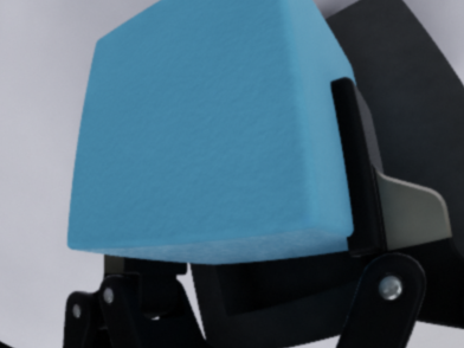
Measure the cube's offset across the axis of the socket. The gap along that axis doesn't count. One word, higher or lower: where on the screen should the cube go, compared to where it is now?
lower
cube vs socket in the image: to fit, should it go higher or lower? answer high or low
low
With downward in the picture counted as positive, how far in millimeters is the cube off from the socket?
-12.6 mm
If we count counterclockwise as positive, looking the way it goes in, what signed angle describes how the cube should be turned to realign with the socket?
12.4°
